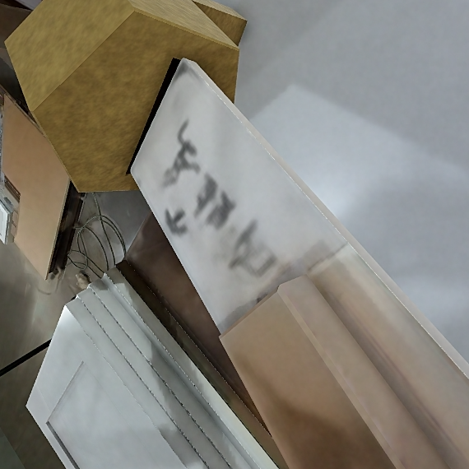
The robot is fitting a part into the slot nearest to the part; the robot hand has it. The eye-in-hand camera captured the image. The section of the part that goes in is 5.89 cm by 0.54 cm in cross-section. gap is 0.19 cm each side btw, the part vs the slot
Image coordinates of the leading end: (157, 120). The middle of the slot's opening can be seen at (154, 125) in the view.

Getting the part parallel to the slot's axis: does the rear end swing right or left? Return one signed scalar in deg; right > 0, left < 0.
-1
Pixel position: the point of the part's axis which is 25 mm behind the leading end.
(184, 159)
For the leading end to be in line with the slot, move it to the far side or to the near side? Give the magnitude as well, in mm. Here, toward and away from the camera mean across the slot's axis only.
far side, 4 mm
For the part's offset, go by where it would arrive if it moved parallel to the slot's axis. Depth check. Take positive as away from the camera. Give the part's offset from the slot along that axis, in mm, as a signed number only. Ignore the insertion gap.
-4
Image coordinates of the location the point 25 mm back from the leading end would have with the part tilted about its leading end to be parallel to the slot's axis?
(183, 159)
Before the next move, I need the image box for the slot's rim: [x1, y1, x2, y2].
[124, 57, 191, 175]
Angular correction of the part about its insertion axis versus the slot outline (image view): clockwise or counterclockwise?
counterclockwise
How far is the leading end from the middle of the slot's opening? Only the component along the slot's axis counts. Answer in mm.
3 mm
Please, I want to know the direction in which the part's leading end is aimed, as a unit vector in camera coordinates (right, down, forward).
[-0.50, -0.74, 0.44]
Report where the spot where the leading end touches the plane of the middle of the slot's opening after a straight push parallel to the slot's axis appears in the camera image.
(155, 116)
